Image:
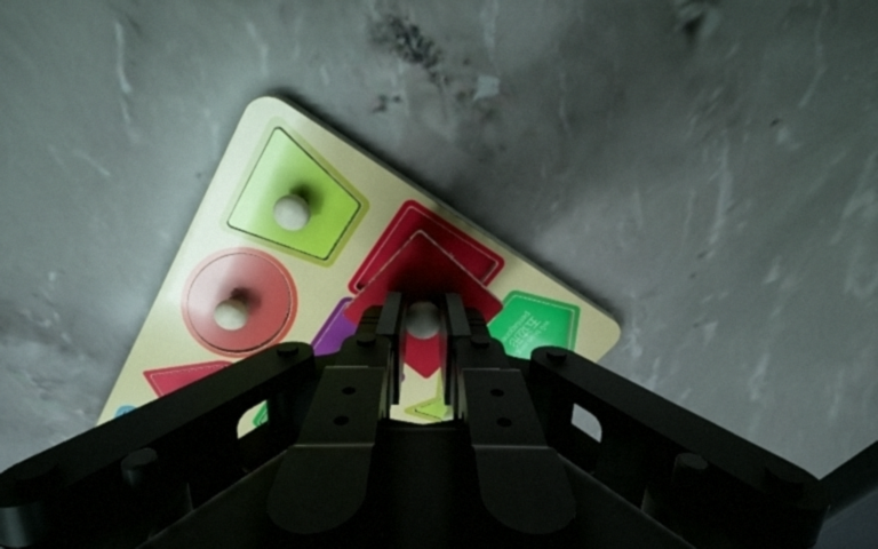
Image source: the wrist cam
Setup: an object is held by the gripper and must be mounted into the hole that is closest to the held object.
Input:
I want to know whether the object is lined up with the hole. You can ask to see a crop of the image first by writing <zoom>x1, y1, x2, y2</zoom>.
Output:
<zoom>270, 150, 530, 410</zoom>
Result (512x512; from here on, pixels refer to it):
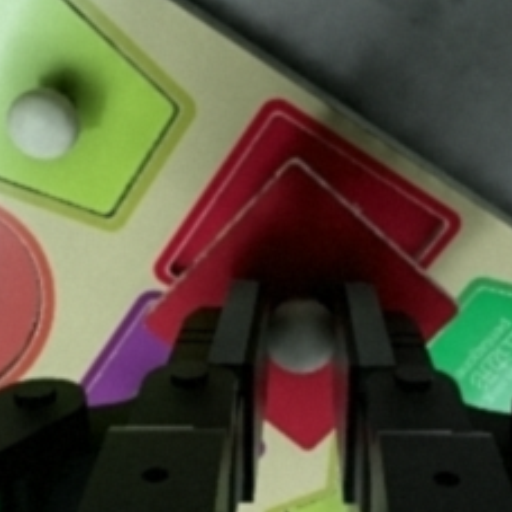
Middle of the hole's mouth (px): (305, 247)
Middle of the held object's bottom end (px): (301, 309)
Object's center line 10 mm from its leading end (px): (301, 333)
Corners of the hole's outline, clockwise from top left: (275, 110), (450, 223), (331, 365), (164, 271)
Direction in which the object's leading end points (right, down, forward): [-0.03, -0.36, 0.93]
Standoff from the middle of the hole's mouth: 24.1 mm
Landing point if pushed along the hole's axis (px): (302, 248)
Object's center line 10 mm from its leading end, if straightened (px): (301, 339)

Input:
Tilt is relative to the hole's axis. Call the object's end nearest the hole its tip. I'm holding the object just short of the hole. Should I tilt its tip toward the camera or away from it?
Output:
Toward the camera.

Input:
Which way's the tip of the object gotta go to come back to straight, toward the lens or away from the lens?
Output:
Toward

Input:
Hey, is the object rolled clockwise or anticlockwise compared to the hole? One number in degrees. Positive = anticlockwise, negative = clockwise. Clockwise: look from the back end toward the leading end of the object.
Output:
-8

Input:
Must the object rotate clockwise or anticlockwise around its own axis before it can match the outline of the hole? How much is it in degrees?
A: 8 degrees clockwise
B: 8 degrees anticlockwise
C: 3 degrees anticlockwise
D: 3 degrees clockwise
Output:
B
